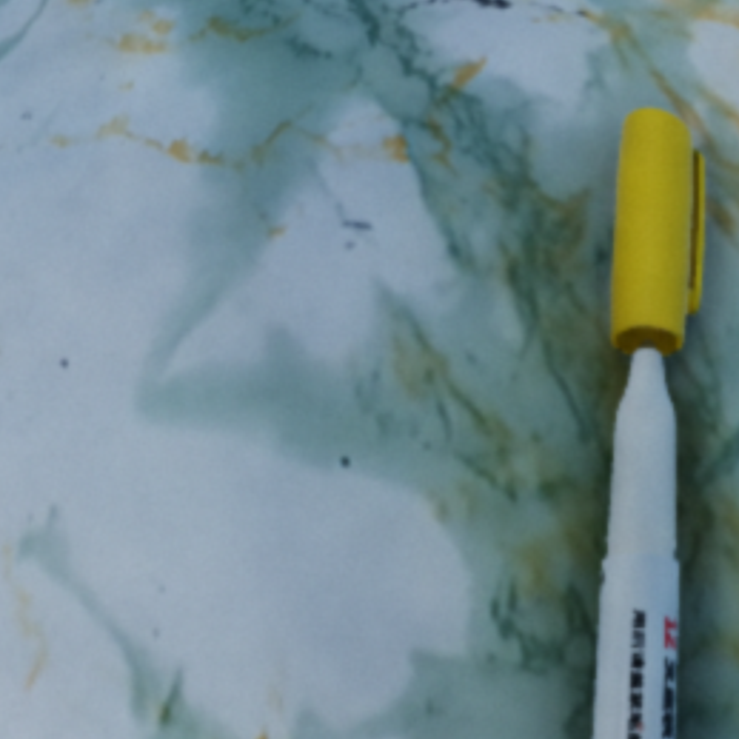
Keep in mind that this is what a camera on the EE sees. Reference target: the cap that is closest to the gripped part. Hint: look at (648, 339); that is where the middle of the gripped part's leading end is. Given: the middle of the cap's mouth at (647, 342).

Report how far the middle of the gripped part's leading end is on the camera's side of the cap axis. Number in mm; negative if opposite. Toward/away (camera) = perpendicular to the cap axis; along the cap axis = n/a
2.0
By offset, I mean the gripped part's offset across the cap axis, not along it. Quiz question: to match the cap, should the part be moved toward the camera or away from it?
Away from it
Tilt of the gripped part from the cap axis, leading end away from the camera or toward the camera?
away
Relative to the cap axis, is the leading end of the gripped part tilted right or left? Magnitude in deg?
left, 1°
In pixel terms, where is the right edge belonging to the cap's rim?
(679, 344)
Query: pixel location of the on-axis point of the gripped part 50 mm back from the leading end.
(635, 695)
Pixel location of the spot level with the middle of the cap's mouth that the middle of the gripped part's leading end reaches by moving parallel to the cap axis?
(648, 336)
